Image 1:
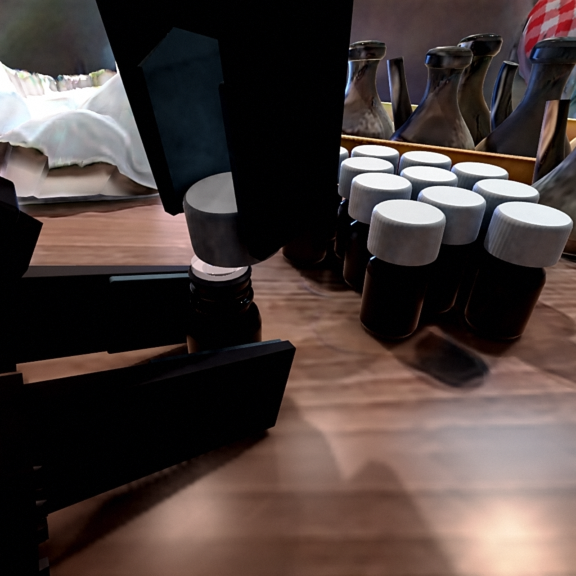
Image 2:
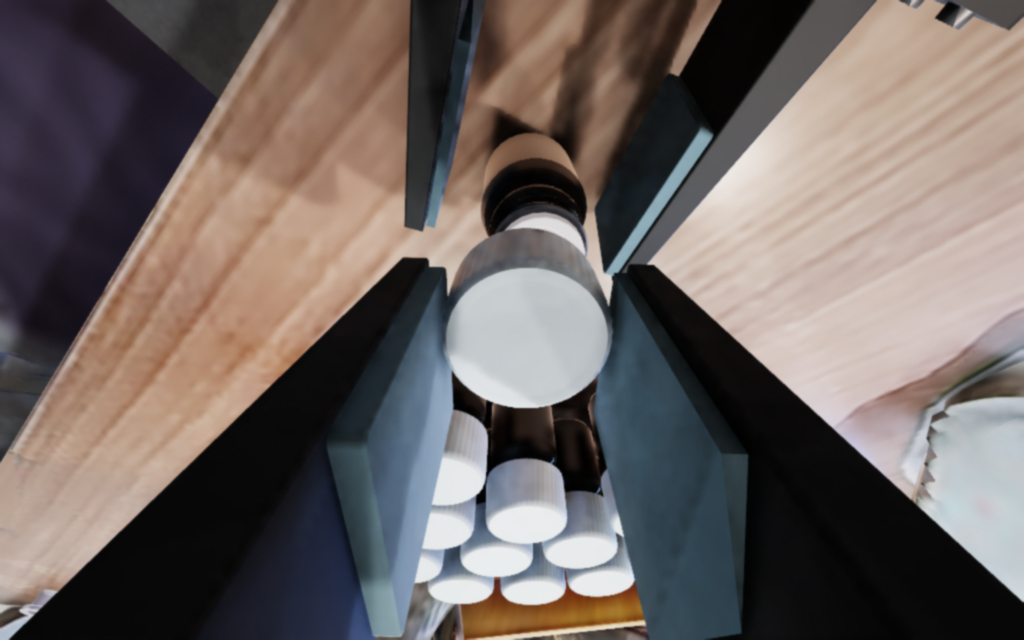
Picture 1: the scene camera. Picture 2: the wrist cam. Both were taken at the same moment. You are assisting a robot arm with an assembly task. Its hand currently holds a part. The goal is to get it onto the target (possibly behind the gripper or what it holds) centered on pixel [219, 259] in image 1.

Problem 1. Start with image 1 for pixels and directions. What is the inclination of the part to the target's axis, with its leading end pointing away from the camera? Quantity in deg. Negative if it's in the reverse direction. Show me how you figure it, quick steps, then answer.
If it were straight, the part would be seen about 64° from end-on
It's seen about 57° from end-on
Its tail end leans 64 - 57 = 7° toward the camera, so its leading end points away from the camera
So: 7
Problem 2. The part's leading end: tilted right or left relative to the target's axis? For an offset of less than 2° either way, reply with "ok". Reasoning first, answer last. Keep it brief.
Leading end at (239, 240)
10 mm back along its center line: (234, 210)
If it were straight, that would be at (237, 208)
The difference has a component of 3.6 px left
At about 3.58 px/mm, that's 3.6 / 3.58 = 1.0 mm
Its tail end leans asin(1.0 / 10) = 6° that way, so its leading end points right
So: Right
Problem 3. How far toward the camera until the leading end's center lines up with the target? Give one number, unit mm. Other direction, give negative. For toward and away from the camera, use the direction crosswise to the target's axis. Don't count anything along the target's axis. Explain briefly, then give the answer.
Image 1: leading end at (239, 240), target at (219, 259)
Image 2: leading end at (524, 299), target at (540, 259)
Let g be the gap along the axis, d the offset away from image 1's camera, and s the offset to the right in image 1
s ≈ 6.0 mm
In image 1 it looks 5.5 mm out along the axis: 0.88 g + 0.47 d - 0.01 s = 5.5
In image 2 it looks -4.0 mm across the axis (right is positive): 0.63 d - 0.78 s = -4.0
Solving: g = 5.7 mm, d = 1.1 mm
So: 1.1
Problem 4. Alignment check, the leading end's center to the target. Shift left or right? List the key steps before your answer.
Leading end at (239, 240), target at (219, 259)
Gap along the axis ≈ 5.7 mm
Pushed straight on, it lands at (239, 257)
Its miss has a component of 20.2 px right
Scale that way ≈ 3.35 px/mm
Offset = 20.2 / 3.35 = 6.0 mm
So: Left
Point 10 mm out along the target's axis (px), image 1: (217, 228)
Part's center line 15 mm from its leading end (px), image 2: (526, 340)
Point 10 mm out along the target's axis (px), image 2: (544, 287)
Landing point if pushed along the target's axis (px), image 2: (523, 283)
